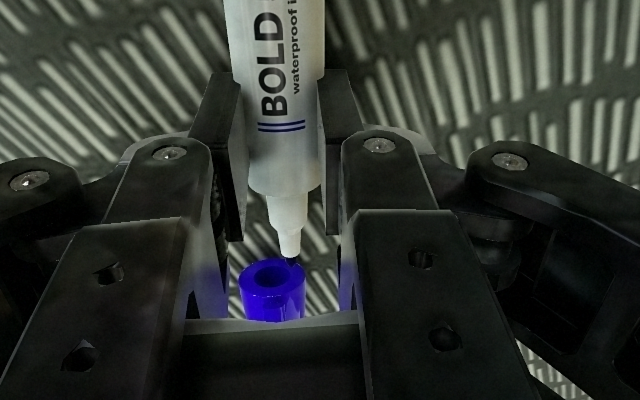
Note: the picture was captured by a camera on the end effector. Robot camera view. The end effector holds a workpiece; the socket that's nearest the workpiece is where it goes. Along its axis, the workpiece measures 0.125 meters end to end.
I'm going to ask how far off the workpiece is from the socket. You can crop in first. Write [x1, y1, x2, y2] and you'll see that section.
[230, 200, 350, 320]
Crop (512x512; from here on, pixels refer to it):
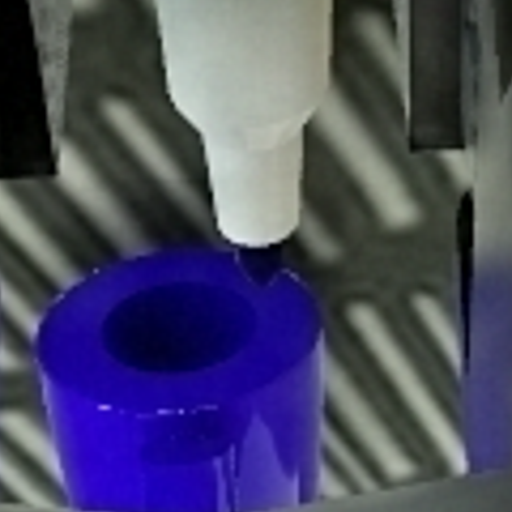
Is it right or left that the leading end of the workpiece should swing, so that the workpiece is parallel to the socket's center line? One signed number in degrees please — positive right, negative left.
0
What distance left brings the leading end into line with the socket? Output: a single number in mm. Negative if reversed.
7
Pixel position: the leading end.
(262, 286)
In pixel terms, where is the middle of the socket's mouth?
(178, 328)
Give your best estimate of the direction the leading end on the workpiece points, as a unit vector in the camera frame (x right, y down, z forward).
[0.00, 0.73, 0.68]
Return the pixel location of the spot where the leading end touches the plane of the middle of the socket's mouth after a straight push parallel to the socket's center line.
(265, 325)
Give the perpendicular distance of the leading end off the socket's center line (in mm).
7
